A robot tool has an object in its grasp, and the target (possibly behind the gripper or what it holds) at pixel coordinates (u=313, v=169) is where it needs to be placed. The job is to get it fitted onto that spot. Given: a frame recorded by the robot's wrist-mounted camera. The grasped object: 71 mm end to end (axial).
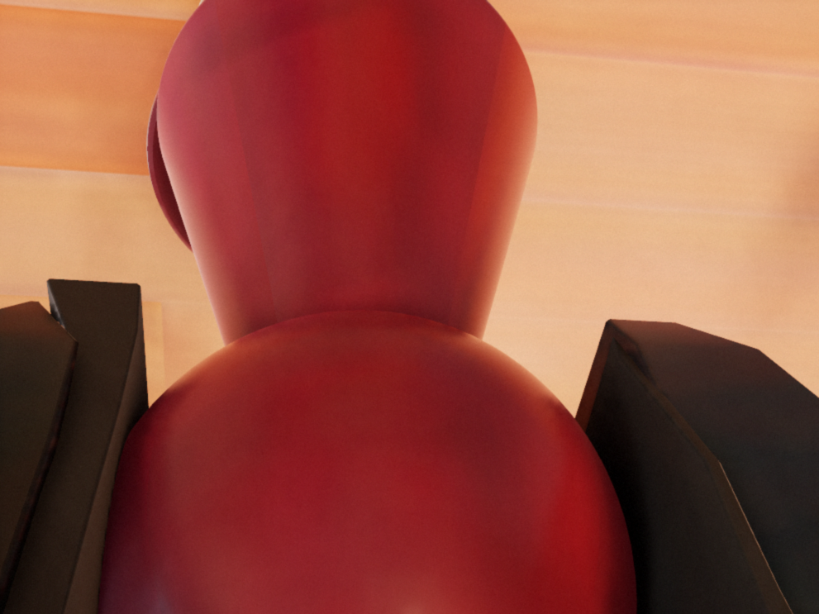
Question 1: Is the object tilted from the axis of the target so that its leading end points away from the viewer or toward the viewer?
toward
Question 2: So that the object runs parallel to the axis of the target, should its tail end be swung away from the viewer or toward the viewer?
toward
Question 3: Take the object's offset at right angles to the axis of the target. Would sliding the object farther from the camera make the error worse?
No
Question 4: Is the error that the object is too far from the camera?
No
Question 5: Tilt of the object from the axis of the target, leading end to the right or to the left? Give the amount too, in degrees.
1° right
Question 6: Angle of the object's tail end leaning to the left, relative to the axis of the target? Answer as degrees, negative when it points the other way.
1
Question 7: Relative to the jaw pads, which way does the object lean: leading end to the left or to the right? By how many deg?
0°
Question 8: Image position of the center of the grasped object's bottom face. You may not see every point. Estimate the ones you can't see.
[350, 131]
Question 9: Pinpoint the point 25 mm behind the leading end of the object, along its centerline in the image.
[354, 275]
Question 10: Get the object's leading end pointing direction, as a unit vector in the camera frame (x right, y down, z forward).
[-0.07, -0.64, 0.77]
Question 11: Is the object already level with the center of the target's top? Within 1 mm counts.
no
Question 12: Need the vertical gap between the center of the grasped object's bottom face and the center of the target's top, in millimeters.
16
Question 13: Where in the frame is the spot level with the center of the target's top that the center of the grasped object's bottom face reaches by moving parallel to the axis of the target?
[346, 81]
